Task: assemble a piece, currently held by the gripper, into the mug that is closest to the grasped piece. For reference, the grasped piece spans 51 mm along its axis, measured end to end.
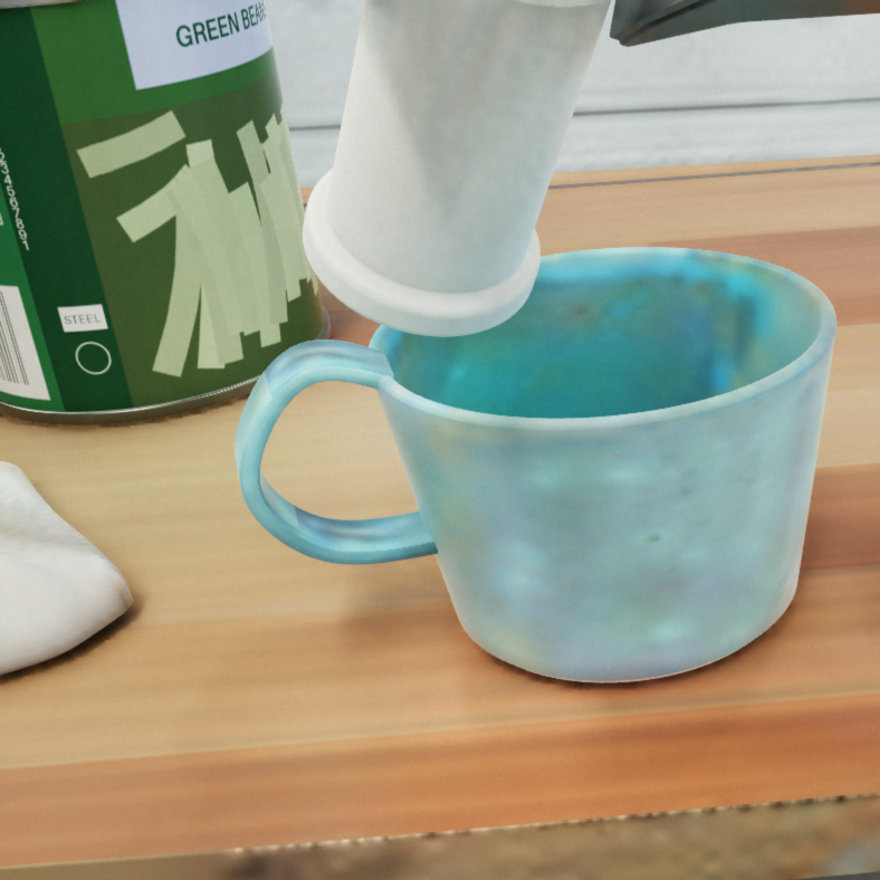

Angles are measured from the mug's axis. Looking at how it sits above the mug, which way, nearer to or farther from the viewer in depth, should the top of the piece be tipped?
Away from the viewer
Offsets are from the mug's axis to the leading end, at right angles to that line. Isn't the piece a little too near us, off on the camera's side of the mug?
No
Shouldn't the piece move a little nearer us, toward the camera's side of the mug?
Yes
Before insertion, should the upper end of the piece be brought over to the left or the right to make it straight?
left
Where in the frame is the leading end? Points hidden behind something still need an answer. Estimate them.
(420, 255)
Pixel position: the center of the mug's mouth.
(602, 321)
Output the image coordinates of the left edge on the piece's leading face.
(301, 239)
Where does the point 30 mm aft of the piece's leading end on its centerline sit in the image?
(470, 65)
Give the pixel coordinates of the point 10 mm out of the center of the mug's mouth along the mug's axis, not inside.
(595, 246)
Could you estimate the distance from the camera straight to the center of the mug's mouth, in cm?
18.3 cm
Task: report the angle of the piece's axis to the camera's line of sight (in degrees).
48 degrees
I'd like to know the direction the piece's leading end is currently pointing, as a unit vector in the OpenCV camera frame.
[-0.34, 0.62, 0.71]
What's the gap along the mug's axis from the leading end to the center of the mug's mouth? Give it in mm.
7.9 mm
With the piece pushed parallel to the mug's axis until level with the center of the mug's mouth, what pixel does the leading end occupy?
(429, 312)
